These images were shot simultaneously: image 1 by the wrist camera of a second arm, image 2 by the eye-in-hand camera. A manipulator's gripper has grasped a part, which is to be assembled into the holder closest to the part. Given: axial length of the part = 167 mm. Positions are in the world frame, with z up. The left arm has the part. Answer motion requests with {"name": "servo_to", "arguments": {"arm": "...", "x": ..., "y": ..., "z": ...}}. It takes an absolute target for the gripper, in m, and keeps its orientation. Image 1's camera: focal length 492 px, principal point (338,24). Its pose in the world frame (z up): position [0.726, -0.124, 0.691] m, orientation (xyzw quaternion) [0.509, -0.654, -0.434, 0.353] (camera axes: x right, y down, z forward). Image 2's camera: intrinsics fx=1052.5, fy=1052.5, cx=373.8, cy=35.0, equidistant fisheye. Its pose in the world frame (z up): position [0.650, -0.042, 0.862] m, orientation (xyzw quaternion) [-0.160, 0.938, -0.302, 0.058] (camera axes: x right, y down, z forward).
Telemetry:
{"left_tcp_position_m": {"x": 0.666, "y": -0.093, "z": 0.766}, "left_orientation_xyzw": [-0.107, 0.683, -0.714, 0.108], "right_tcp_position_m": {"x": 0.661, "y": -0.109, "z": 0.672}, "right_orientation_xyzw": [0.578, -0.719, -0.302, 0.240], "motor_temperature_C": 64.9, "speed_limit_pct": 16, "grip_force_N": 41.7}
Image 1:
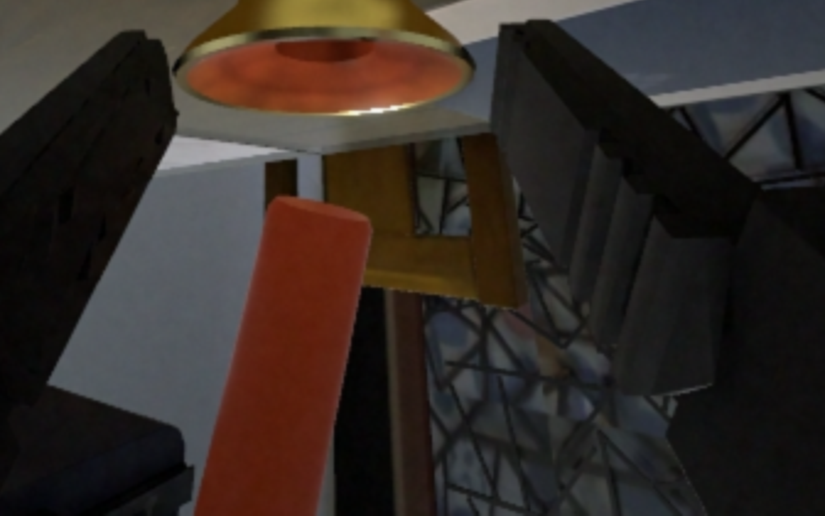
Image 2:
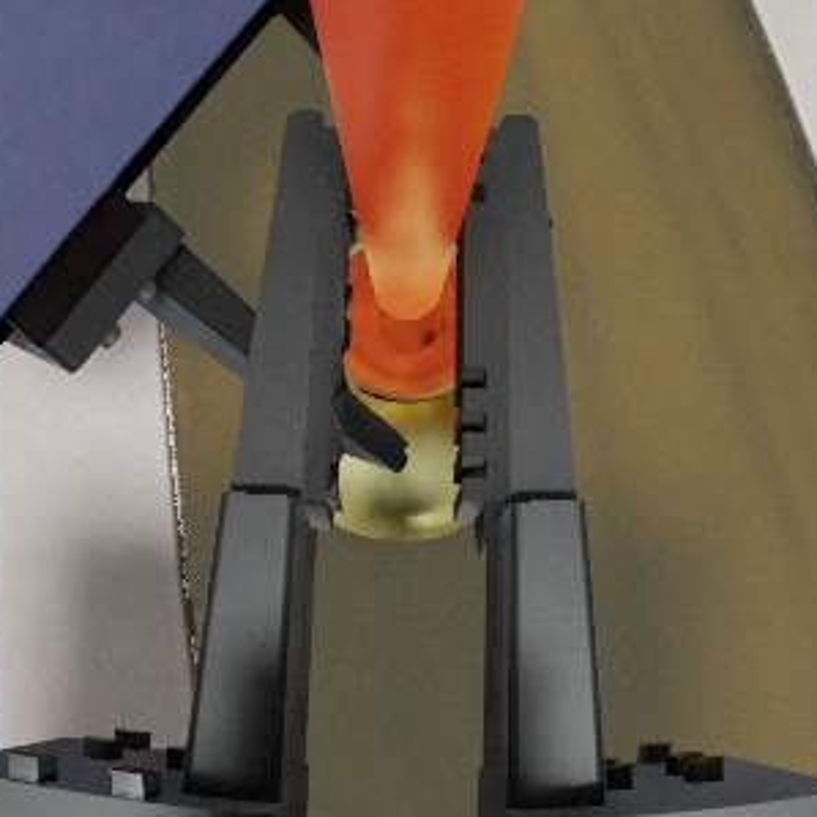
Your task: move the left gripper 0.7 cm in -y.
{"name": "servo_to", "arguments": {"arm": "left", "x": 0.666, "y": -0.100, "z": 0.766}}
